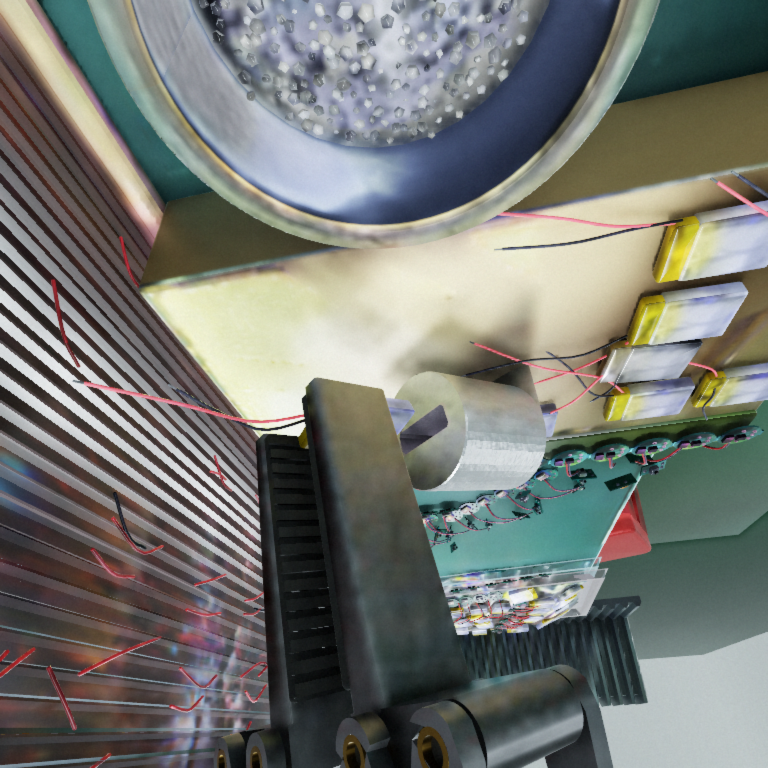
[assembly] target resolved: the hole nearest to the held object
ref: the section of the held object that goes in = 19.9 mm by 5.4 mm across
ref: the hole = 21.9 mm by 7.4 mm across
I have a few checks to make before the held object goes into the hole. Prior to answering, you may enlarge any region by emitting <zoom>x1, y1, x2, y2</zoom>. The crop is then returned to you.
<zoom>130, 250, 480, 600</zoom>
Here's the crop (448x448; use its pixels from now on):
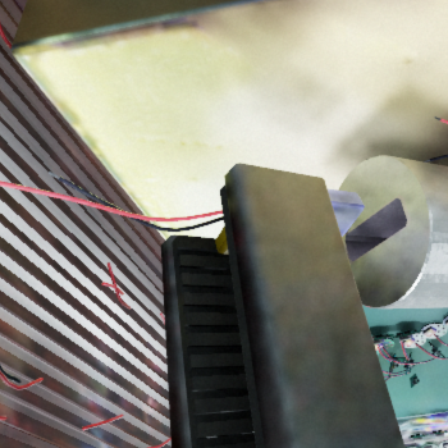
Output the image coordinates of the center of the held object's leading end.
(340, 228)
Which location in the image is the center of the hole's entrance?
(374, 230)
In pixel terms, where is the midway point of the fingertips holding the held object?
(242, 225)
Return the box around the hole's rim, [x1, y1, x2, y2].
[343, 195, 408, 263]
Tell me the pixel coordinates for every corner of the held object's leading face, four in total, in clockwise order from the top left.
(358, 190), (368, 207), (324, 263), (316, 246)
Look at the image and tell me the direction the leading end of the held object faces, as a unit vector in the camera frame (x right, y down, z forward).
[0.79, 0.12, 0.61]
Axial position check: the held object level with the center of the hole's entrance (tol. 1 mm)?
no
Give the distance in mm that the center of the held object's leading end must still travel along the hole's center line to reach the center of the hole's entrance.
8 mm
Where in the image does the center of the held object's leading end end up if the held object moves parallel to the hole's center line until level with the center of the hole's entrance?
(367, 230)
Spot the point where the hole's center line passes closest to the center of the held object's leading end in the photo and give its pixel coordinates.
(348, 228)
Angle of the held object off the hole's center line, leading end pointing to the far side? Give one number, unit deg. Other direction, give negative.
0
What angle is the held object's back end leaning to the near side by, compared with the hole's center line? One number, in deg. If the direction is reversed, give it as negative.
0
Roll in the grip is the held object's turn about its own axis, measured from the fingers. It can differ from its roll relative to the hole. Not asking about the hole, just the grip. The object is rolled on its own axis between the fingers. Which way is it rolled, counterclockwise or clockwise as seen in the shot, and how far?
Counterclockwise, 15°
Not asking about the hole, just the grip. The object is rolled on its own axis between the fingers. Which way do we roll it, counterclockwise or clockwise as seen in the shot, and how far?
Clockwise, 15°
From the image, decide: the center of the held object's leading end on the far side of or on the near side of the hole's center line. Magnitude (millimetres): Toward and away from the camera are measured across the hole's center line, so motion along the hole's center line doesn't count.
3 mm to the far side
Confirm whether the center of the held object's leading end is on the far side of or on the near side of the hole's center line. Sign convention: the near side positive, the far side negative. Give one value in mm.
-3
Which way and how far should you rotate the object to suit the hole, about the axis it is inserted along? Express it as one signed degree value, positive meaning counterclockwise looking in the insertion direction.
-16°
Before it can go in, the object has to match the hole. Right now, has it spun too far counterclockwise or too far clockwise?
counterclockwise
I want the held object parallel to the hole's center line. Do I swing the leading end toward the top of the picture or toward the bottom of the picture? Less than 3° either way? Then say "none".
none
